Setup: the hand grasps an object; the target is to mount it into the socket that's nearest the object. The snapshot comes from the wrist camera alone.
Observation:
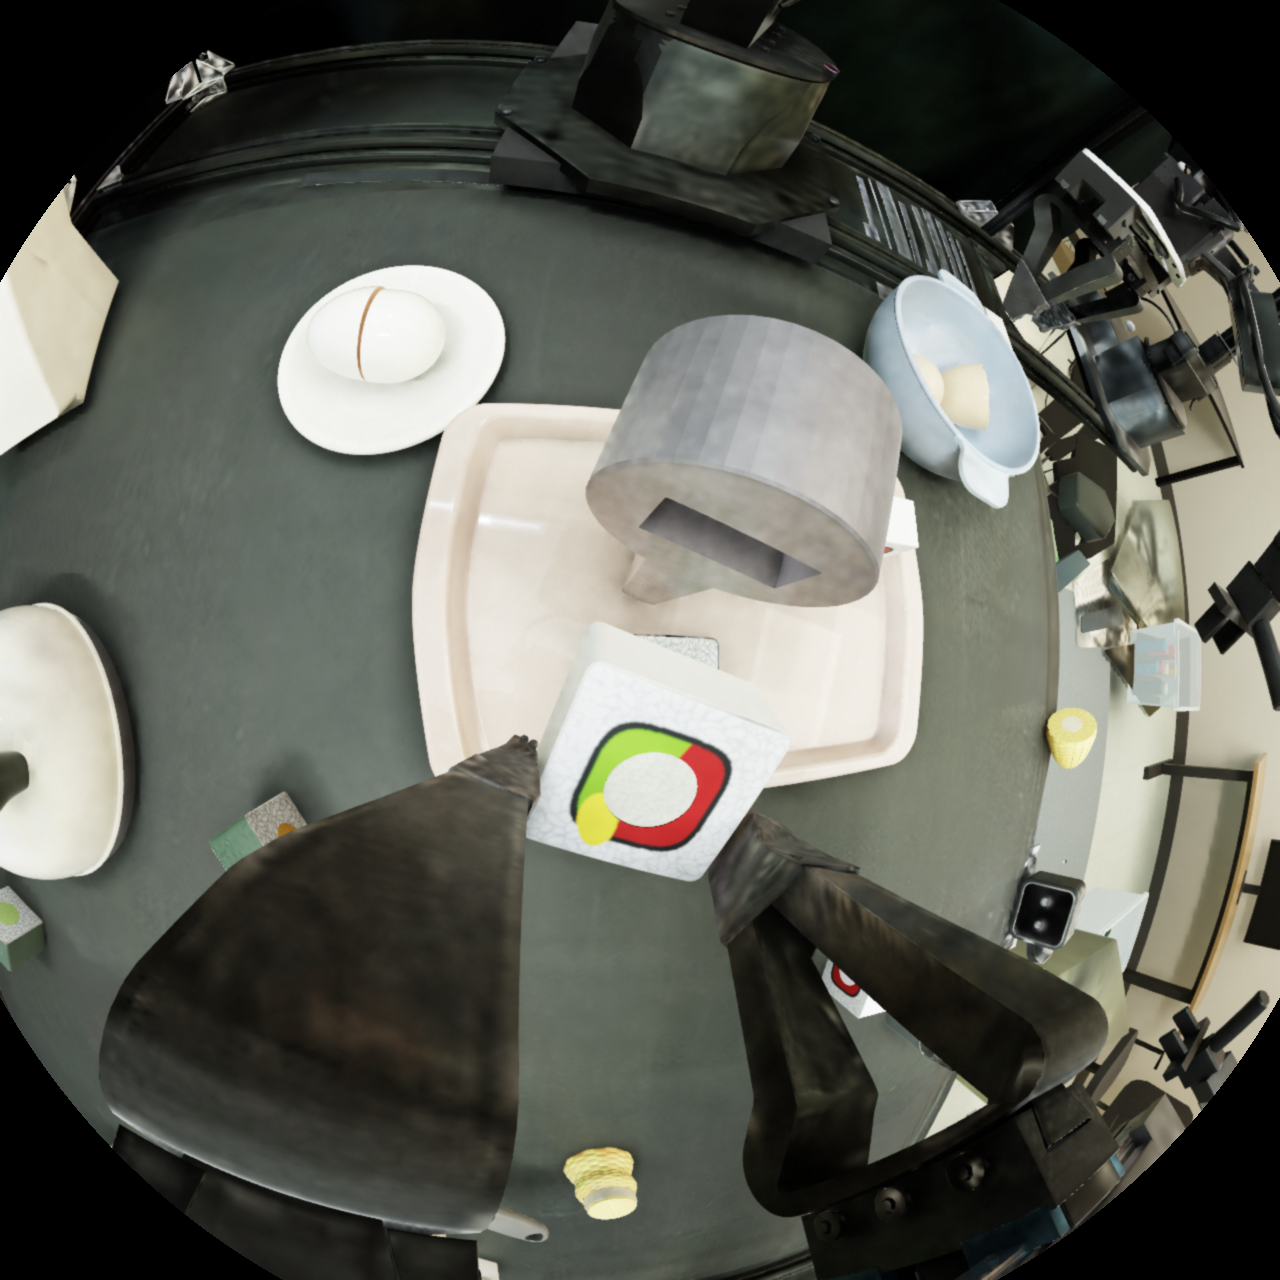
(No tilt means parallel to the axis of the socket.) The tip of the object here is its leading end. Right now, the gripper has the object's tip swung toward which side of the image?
Right
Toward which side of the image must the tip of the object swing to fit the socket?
Left
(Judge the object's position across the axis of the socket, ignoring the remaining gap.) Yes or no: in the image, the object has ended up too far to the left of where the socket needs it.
No
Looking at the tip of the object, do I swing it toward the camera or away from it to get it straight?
Away
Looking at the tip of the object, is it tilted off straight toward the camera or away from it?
Toward
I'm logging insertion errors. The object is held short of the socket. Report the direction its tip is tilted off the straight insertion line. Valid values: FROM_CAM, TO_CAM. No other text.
TO_CAM
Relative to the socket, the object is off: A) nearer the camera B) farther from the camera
A
